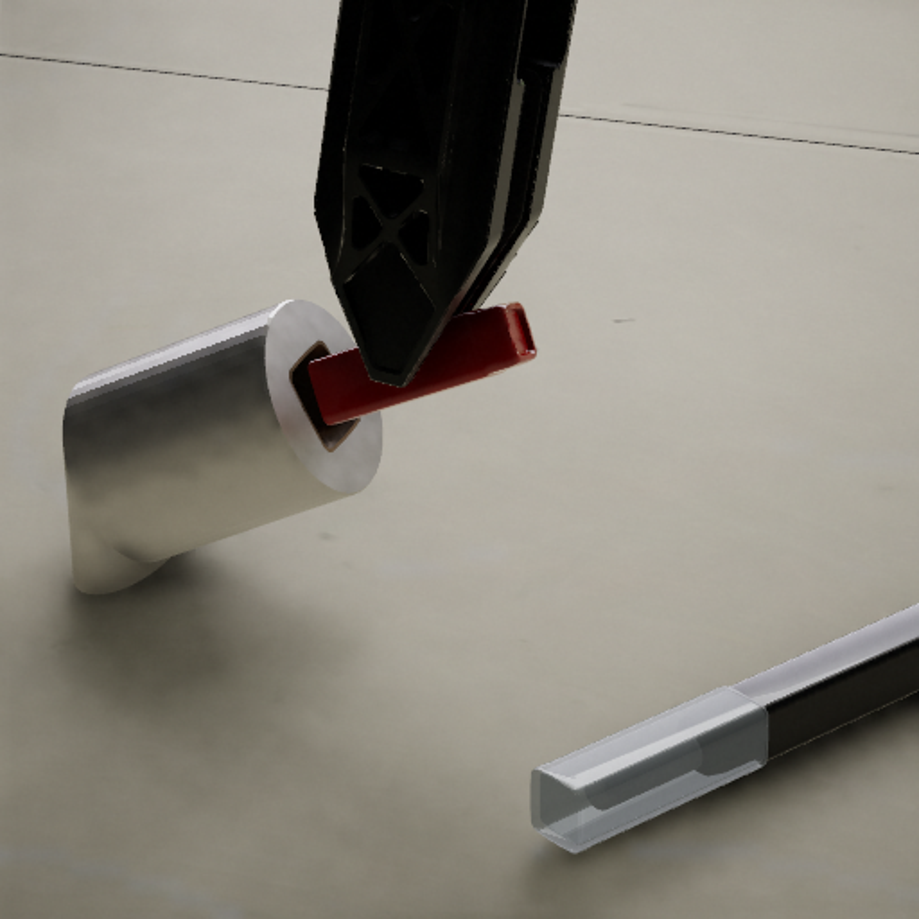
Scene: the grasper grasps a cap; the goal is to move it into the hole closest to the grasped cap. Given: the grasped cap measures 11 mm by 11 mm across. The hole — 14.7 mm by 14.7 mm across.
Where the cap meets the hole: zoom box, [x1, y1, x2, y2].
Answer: [230, 190, 650, 610]
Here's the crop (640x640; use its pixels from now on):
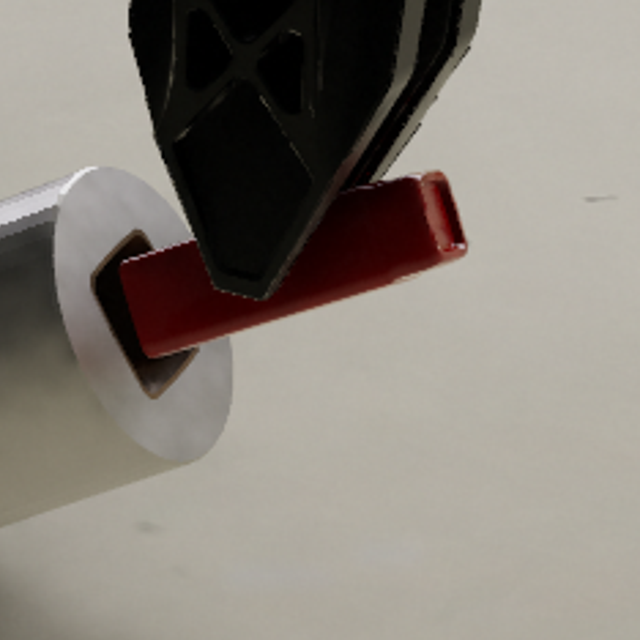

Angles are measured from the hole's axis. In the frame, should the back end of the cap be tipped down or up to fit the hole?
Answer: up

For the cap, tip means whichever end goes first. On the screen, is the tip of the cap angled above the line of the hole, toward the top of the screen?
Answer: Yes

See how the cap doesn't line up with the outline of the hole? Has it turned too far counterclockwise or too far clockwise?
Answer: clockwise

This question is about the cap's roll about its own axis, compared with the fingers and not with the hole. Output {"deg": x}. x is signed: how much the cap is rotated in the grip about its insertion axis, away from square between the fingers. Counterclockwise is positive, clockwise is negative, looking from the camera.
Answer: {"deg": -9}

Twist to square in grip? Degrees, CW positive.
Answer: -9°

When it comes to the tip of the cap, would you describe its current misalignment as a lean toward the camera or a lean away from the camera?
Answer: Toward

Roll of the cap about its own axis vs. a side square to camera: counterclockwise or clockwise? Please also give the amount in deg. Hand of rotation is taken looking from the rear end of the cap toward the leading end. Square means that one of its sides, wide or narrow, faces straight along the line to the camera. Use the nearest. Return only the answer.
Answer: 1 degree clockwise

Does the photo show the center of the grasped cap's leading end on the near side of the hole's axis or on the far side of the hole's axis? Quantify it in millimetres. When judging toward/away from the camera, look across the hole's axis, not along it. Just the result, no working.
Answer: 6 mm to the near side
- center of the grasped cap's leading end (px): x=151, y=306
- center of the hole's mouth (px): x=145, y=313
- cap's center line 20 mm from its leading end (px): x=316, y=254
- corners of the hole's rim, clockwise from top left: x=140, y=227, x=200, y=344, x=150, y=401, x=88, y=282
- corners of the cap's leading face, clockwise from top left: x=114, y=261, x=157, y=251, x=187, y=349, x=144, y=361
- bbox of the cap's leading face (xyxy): [114, 251, 187, 361]
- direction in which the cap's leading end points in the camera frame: [-0.88, 0.26, 0.40]
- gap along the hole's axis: 5 mm
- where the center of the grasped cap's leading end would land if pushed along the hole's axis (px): x=114, y=319
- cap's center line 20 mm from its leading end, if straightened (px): x=306, y=250
